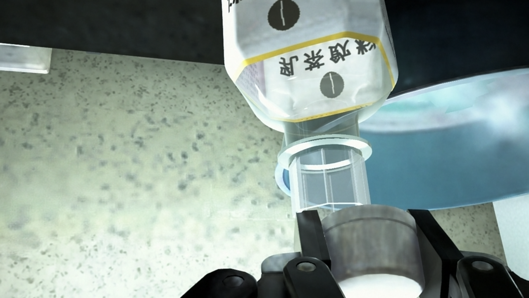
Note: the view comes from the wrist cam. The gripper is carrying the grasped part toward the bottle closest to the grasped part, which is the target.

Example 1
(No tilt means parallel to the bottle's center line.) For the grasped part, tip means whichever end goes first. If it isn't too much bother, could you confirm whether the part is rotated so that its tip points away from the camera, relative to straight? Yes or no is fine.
Yes
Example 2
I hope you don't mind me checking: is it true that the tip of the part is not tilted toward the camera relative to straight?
Yes
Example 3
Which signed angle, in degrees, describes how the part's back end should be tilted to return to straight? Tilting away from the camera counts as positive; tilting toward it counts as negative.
+13.2°
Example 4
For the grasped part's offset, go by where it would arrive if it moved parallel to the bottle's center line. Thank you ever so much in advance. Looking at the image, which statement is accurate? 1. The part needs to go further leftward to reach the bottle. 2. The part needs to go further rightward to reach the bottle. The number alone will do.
1
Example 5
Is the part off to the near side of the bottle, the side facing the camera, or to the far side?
near
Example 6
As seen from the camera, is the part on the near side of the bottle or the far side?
near
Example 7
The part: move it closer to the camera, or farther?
Farther
